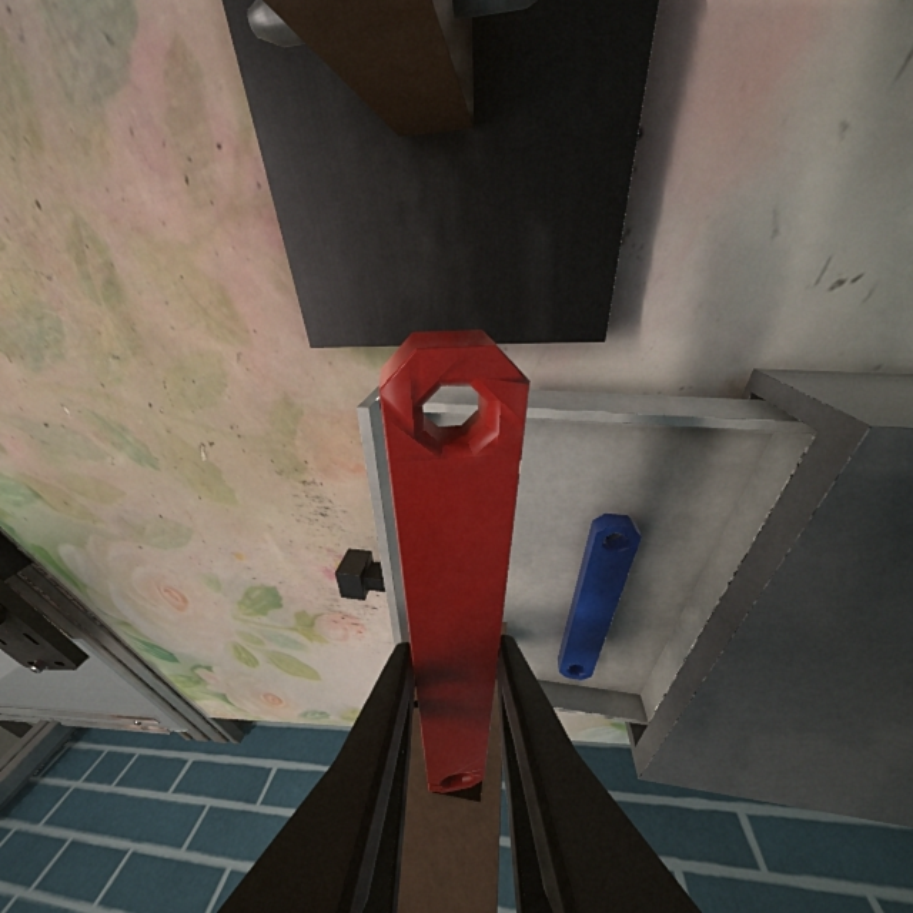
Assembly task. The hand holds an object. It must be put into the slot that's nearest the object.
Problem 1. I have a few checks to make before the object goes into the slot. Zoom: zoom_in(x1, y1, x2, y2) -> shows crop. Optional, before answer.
zoom_in(290, 633, 570, 913)
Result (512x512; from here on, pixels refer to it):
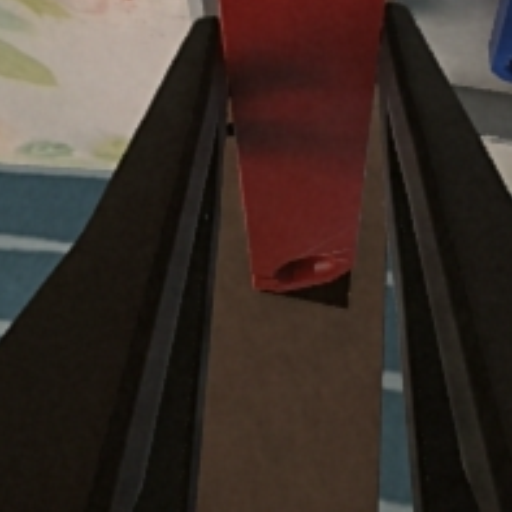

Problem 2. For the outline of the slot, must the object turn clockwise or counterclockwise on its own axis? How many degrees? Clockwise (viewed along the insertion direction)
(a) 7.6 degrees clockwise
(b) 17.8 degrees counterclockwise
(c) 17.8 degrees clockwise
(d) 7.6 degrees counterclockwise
c

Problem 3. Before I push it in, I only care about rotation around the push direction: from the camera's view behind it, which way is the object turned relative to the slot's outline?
Counterclockwise

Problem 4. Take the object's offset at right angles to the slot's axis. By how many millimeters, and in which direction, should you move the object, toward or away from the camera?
6.4 mm away from the camera

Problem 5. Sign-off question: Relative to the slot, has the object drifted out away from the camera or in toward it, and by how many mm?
In toward the camera, 6.4 mm

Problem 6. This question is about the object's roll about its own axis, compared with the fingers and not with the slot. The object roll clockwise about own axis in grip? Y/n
no

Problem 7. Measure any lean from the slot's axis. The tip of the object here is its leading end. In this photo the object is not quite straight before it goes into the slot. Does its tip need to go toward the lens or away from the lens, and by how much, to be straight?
Toward the lens, 1.5°

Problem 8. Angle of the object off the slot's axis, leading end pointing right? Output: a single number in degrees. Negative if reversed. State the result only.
-0.3

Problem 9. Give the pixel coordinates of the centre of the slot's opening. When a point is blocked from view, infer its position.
(304, 269)

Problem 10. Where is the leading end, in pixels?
(301, 258)

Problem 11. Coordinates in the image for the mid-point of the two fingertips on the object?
(299, 40)

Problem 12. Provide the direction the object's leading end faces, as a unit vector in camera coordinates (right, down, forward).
[0.00, 0.85, 0.53]

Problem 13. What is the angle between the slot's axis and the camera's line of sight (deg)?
16.7 degrees

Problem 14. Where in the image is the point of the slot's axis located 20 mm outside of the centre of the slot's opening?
(304, 233)

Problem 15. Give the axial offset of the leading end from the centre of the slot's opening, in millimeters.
27.3 mm

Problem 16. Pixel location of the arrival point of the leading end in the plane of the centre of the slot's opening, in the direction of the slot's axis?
(302, 306)

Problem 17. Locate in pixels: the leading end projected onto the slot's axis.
(303, 218)
